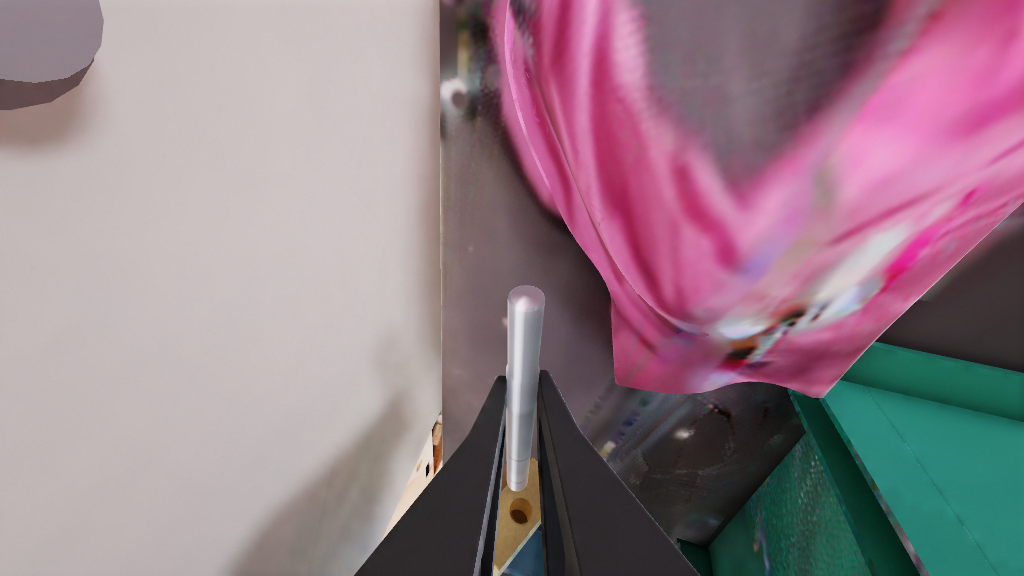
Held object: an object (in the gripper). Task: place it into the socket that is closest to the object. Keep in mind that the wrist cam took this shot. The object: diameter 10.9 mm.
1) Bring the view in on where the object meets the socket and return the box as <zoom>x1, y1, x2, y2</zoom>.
<zoom>460, 450, 560, 550</zoom>
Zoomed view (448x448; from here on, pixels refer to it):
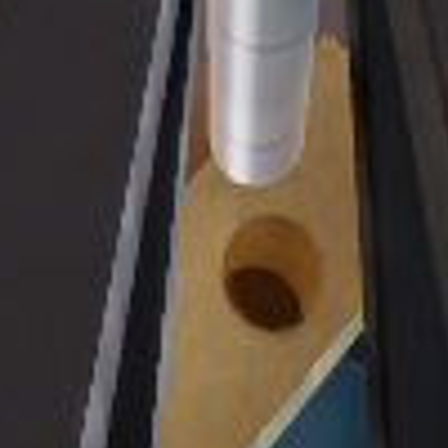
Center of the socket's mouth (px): (272, 271)
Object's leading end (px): (256, 136)
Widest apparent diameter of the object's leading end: 101 px
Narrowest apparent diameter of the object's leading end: 93 px
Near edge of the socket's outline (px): (256, 327)
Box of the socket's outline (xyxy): [221, 214, 323, 330]
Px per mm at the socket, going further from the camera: 9.3
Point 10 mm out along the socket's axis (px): (281, 247)

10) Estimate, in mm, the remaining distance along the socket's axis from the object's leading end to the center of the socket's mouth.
Can't tell exactly when looking along the axis: about 3 to 27 mm. A side view would help.
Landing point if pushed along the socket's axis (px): (245, 178)
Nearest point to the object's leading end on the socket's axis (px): (286, 233)

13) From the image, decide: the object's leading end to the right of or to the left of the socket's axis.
Left

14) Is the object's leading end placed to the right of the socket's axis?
No

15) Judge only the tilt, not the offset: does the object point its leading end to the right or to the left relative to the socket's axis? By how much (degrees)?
4.1° right

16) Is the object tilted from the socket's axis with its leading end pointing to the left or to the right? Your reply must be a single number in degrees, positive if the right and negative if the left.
4.1

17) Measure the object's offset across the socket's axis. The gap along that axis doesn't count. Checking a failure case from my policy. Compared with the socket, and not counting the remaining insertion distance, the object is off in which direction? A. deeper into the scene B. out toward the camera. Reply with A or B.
A

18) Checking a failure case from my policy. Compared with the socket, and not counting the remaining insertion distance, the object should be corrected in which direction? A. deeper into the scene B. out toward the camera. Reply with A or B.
B
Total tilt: 4.2°
